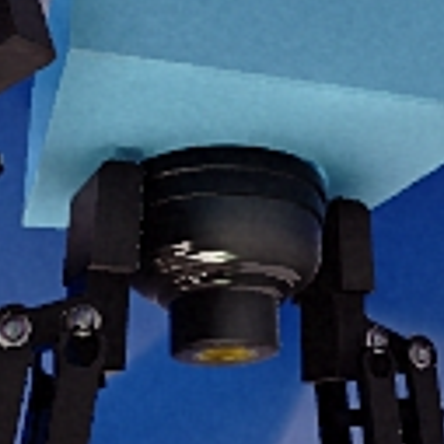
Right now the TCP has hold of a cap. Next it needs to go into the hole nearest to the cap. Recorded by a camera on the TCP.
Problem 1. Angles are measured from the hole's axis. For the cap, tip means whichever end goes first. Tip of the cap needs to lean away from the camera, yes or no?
No

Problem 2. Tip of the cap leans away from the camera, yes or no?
Yes
